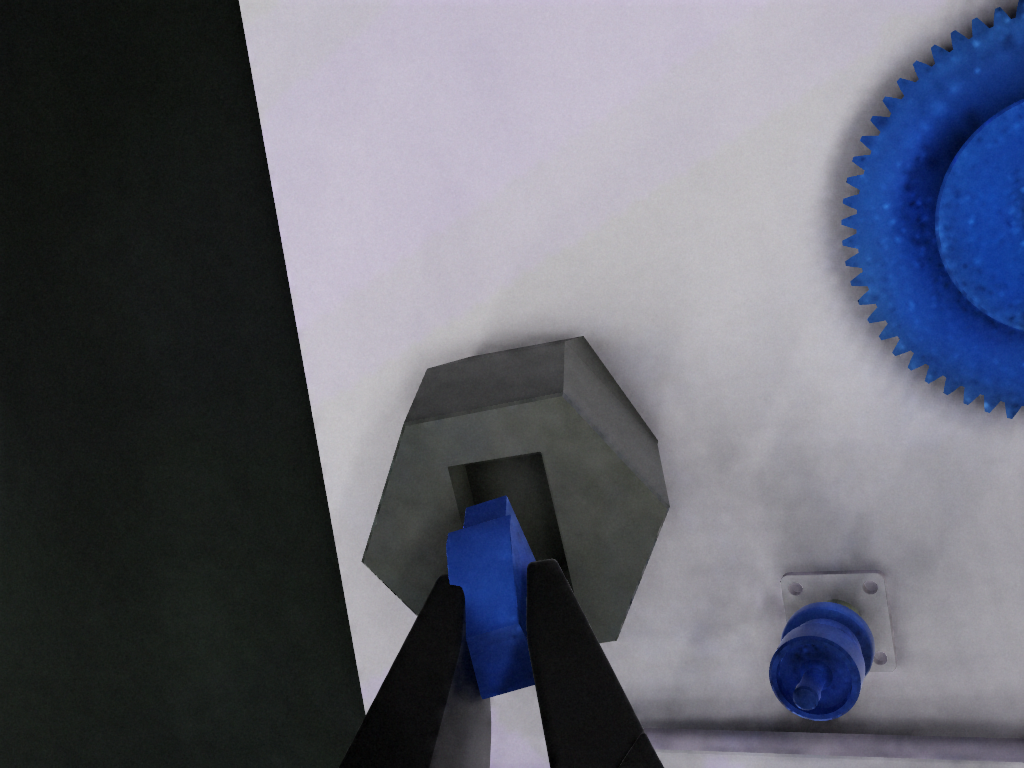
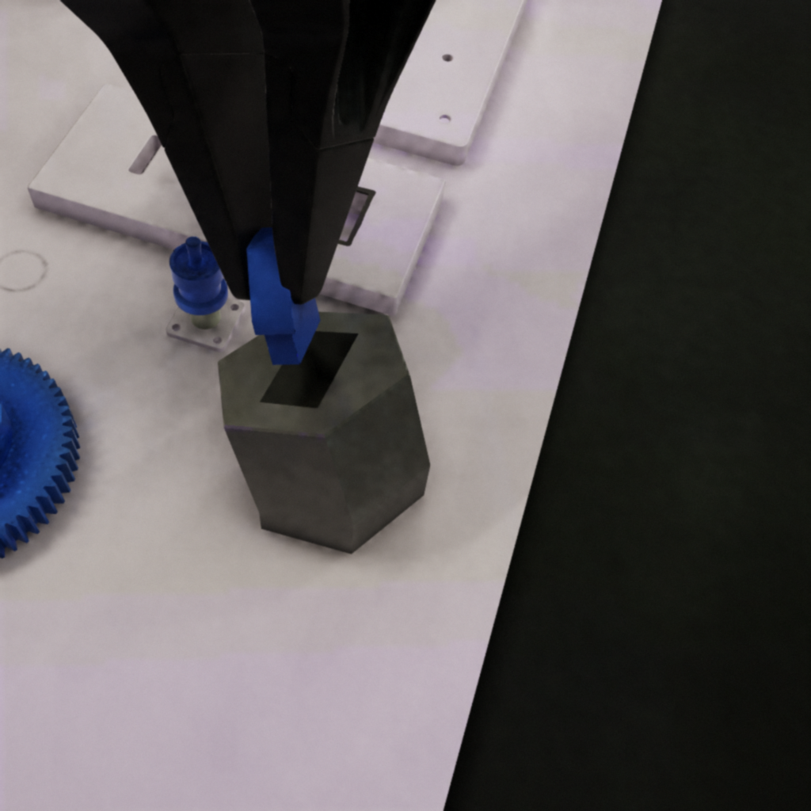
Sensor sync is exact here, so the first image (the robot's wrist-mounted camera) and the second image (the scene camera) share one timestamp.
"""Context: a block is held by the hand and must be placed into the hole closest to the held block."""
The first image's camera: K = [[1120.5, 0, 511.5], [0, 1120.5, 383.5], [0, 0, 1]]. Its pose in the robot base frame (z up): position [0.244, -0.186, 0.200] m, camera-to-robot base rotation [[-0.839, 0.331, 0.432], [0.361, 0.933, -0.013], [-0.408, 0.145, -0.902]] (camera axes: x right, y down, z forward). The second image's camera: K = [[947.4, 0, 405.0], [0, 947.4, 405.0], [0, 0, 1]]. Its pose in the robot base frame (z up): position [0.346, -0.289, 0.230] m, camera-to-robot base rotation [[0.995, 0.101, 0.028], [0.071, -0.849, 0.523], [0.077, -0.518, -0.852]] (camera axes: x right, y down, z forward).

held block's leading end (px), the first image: [509, 551]
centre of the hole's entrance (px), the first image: [513, 536]
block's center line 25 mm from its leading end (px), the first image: [501, 654]
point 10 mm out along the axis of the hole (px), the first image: [509, 564]
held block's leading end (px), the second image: [297, 342]
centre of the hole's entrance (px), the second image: [309, 367]
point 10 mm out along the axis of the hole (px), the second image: [299, 333]
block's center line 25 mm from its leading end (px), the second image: [272, 243]
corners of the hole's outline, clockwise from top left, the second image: [302, 330], [358, 333], [317, 408], [258, 403]
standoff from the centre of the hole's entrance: 8.8 mm
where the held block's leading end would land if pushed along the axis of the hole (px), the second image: [306, 371]
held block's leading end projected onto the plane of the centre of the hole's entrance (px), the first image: [512, 527]
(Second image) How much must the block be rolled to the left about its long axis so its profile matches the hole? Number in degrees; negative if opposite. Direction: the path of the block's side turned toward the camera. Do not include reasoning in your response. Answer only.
9
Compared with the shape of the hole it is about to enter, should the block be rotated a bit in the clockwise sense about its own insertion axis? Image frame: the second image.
Yes
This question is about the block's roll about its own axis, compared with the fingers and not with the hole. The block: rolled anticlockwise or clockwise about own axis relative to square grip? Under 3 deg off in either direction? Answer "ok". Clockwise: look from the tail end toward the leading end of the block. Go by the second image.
anticlockwise
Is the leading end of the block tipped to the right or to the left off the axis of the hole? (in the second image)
left
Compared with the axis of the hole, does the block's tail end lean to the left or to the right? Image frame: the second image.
right
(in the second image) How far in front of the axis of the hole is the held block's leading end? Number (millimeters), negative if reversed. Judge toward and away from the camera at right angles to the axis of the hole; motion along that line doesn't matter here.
1.2
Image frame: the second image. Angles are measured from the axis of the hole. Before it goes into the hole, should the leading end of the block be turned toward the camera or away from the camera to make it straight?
away
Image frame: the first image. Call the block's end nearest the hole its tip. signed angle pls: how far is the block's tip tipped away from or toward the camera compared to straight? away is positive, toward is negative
-6°
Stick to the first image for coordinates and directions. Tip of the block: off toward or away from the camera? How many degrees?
Toward, 6°
